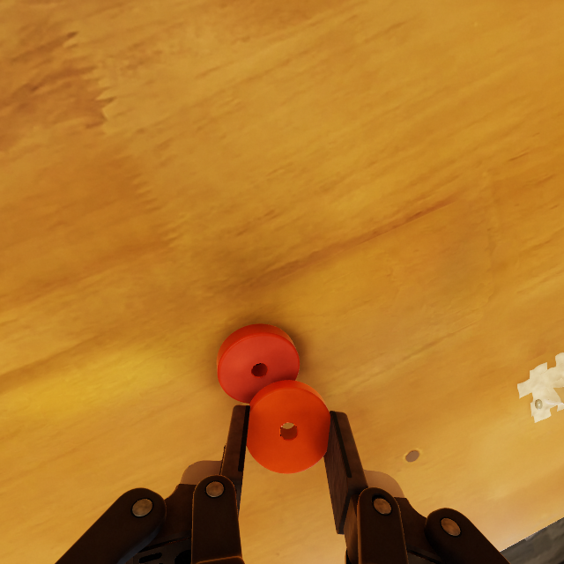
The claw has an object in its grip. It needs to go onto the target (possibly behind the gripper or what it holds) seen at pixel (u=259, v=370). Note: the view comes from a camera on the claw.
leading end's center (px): (287, 420)
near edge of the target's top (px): (249, 335)
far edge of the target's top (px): (269, 402)
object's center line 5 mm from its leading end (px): (288, 426)
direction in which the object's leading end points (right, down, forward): [-0.05, -0.05, 1.00]
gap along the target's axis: 10 mm
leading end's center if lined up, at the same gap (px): (263, 385)
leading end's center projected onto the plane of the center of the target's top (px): (282, 404)
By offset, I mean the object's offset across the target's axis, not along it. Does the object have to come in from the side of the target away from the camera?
Yes
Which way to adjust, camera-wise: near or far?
Near.
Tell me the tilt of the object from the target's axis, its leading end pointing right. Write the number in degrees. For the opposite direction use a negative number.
5
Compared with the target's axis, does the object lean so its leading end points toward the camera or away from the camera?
away
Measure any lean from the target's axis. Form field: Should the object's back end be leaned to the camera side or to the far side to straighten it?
The back end should be leaned 19° to the far side.
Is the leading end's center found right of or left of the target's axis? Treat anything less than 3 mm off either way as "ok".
right
